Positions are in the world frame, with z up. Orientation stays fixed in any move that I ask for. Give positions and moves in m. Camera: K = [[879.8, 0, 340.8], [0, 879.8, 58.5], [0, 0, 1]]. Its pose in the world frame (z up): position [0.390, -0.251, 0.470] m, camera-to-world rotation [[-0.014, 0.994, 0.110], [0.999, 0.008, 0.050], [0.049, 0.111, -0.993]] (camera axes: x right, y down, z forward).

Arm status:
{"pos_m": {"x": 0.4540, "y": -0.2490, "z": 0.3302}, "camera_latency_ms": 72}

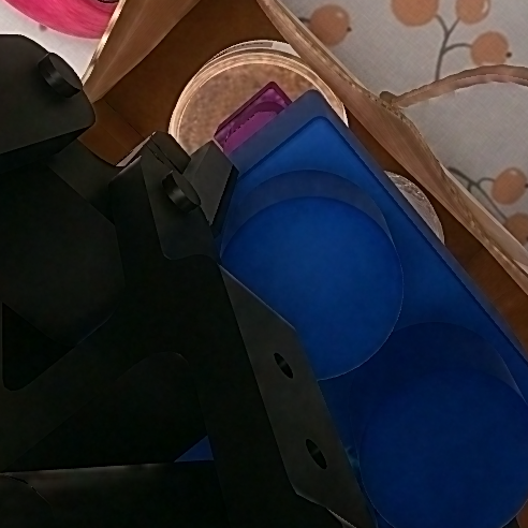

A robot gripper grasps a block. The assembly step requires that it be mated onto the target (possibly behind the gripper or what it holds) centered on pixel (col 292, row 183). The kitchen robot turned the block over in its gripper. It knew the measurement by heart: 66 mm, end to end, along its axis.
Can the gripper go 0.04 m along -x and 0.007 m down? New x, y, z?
{"x": 0.4140, "y": -0.2490, "z": 0.3232}

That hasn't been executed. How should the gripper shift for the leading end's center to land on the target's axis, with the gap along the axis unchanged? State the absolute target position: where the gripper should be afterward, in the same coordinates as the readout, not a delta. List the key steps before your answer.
Now at {"x": 0.4540, "y": -0.2490, "z": 0.3302}
Move by {"x": 0.0152, "y": -0.0002, "z": 0.0000}
x: 0.4540 + 0.0152 = 0.4692
y: -0.2490 - 0.0002 = -0.2492
z: 0.3302 + 0.0000 = 0.3302
=> {"x": 0.4692, "y": -0.2492, "z": 0.3302}
